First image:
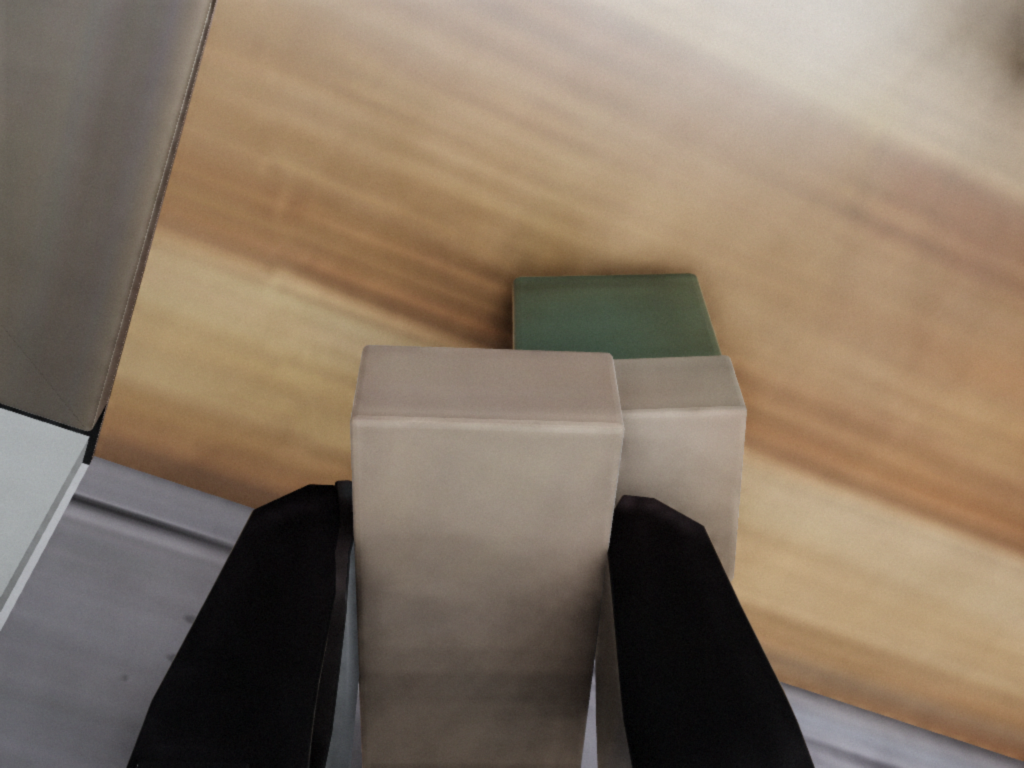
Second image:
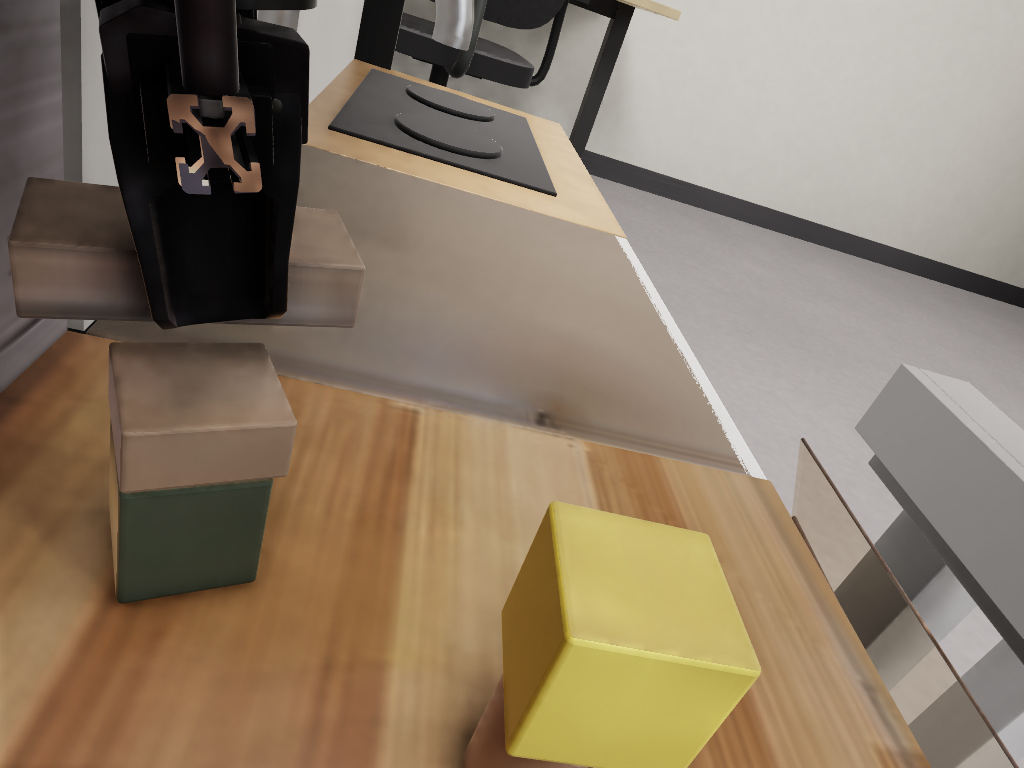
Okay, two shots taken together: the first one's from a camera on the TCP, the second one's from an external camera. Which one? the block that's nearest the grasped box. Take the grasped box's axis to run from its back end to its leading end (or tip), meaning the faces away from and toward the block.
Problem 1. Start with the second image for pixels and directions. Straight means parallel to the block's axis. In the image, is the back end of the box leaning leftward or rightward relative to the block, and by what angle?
Leftward, 2°
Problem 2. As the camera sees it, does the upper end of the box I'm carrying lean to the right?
No
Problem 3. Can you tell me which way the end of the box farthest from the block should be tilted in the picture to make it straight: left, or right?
Right
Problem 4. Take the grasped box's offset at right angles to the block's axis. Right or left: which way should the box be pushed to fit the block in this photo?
It should be pushed to the right.
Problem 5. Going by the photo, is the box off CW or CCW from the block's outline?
It's off 5° CW.
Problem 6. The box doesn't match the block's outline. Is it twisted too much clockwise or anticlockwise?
clockwise
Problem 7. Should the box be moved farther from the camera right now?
No
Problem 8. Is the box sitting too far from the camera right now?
Yes
